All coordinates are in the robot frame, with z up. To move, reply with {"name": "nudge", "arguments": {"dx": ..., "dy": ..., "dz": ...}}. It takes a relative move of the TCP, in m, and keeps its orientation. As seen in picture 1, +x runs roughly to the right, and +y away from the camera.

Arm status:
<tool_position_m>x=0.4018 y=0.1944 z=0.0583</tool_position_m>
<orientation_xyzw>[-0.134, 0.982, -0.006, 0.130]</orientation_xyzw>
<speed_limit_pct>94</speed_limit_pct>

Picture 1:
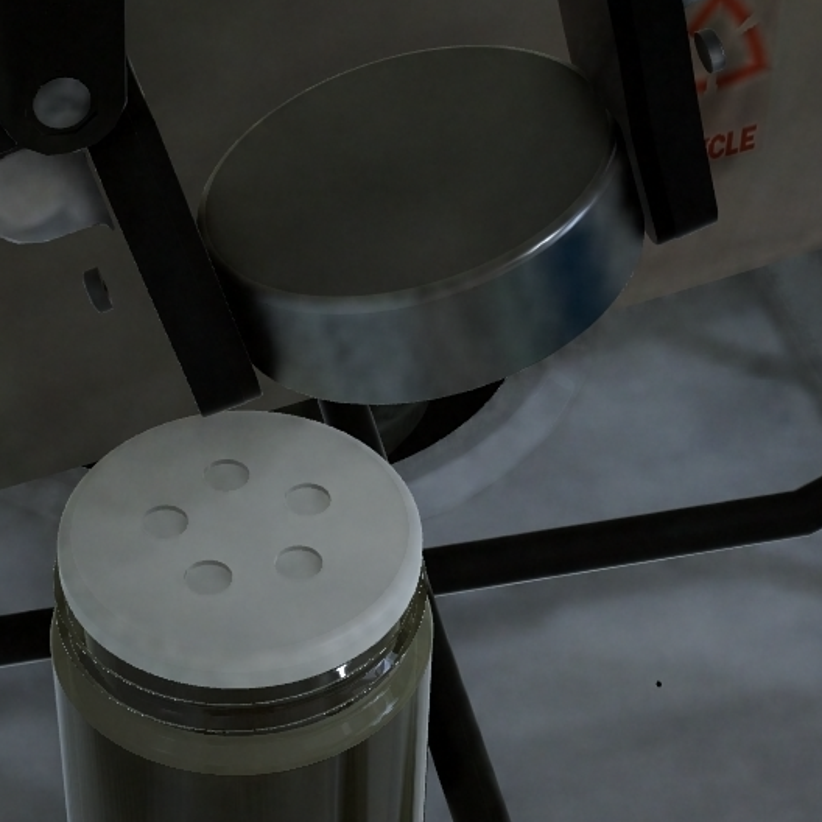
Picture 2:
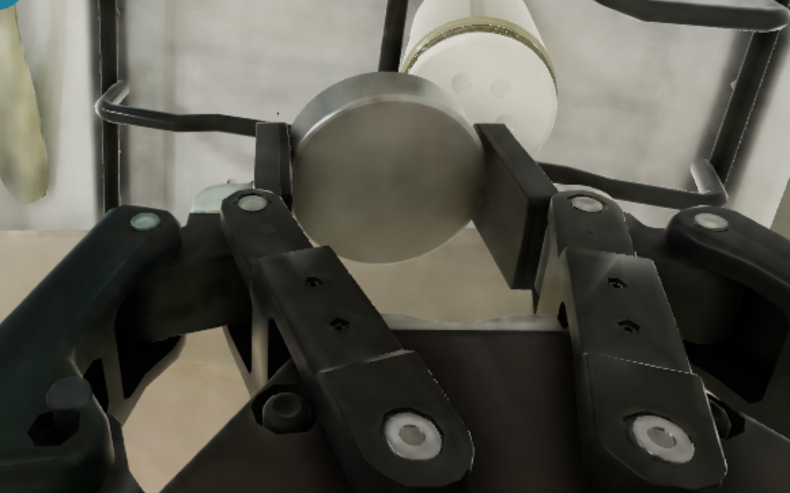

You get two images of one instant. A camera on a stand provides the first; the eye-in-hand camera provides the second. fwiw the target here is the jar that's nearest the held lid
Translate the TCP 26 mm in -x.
{"name": "nudge", "arguments": {"dx": -0.0260, "dy": 0.0000, "dz": 0.0000}}
